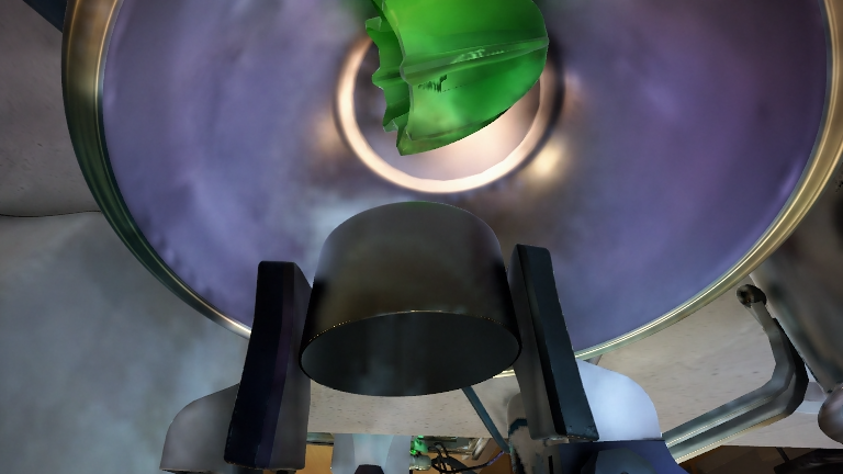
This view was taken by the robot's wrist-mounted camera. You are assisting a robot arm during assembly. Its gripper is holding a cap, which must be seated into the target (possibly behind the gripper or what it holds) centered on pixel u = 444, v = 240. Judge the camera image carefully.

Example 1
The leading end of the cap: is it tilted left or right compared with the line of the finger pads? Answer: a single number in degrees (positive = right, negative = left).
-1

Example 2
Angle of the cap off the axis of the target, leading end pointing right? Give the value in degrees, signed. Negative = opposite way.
-5

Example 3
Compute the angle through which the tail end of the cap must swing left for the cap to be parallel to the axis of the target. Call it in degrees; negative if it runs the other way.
5

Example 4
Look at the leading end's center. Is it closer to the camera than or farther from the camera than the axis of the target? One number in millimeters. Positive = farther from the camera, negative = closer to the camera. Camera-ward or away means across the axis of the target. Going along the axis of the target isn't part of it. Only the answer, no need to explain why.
-17.5

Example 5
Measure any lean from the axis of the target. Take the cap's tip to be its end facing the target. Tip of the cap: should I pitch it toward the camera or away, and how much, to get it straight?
Away, 5°

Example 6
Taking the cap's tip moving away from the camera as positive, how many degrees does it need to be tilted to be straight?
5°

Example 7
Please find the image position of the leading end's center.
(410,256)

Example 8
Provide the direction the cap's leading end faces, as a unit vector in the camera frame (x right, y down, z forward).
[-0.06, -0.78, 0.62]

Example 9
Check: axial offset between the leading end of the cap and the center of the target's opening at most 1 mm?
no

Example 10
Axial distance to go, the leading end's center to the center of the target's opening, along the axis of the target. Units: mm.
21.8 mm

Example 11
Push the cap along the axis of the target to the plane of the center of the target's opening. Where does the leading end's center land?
(413,196)

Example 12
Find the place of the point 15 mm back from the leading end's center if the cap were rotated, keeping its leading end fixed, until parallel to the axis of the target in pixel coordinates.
(407,310)

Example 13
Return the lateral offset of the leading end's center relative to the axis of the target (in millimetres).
19.8
